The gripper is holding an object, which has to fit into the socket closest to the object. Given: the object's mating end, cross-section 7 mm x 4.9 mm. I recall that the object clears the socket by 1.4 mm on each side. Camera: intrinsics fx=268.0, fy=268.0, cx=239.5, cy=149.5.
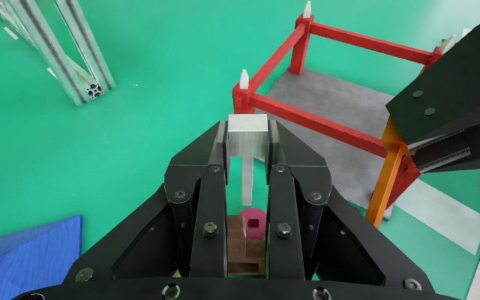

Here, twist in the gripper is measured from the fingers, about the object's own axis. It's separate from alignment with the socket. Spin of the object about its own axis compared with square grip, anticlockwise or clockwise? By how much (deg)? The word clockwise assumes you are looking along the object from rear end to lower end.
Unclear from this view: probably between 6.0 deg clockwise and 24.0 deg anticlockwise. I'd look again from closer, or from another side.
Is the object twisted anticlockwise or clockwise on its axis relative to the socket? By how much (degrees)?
Can't tell exactly from this view: somewhere between 6.0 deg clockwise and 24.0 deg anticlockwise. I'd look again from closer, or from another side.
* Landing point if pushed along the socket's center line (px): (246, 222)
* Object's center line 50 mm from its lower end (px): (247, 164)
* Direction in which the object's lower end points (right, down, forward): [0.01, 0.64, 0.77]
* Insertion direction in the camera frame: [0.01, 0.61, 0.79]
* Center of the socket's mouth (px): (253, 223)
